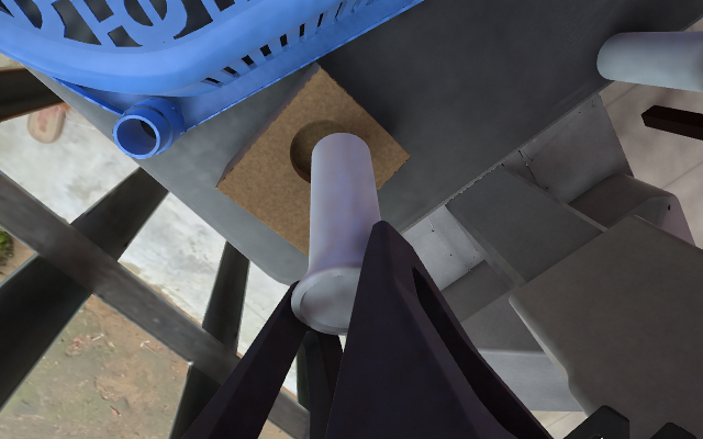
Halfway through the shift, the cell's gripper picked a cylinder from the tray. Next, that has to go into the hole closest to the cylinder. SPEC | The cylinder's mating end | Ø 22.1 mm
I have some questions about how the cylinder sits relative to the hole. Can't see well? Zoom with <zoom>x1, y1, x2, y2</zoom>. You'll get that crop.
<zoom>150, 40, 490, 380</zoom>
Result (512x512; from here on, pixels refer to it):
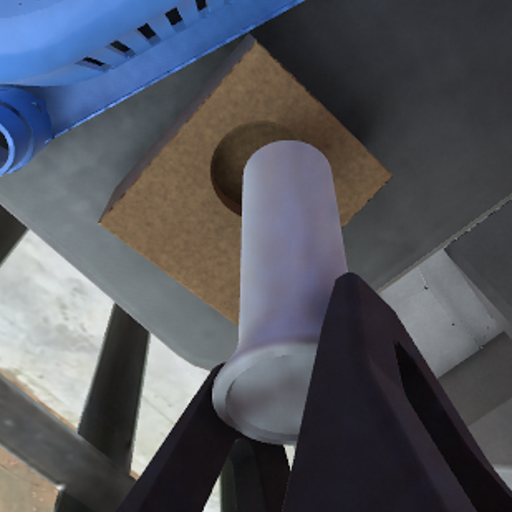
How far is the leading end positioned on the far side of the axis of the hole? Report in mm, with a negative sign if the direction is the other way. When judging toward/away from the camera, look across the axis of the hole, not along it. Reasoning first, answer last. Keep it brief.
Leading end at (287, 176), hole at (261, 172)
Gap along the axis ≈ 17.2 mm
Pushed straight in, it lands at (280, 160)
Its miss has a component of 4.7 px to the near side
Scale that way ≈ 3.54 px/mm
Offset = 4.7 / 3.54 = 1.3 mm
Answer: -1.3
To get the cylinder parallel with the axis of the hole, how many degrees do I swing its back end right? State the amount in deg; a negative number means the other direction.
+10
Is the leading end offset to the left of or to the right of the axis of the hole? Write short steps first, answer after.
Leading end at (287, 176), hole at (261, 172)
Gap along the axis ≈ 17.2 mm
Pushed straight in, it lands at (280, 160)
Its miss has a component of 21.6 px right
Scale that way ≈ 3.62 px/mm
Offset = 21.6 / 3.62 = 6.0 mm
Answer: Right
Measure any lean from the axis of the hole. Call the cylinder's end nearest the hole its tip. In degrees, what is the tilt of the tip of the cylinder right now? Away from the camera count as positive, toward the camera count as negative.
-18°
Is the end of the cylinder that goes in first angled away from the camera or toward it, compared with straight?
toward
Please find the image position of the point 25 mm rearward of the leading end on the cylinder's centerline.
(292, 243)
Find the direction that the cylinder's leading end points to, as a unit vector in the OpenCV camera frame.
[-0.06, -0.70, 0.71]
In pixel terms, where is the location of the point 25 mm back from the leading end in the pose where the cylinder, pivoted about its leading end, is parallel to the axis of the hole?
(301, 208)
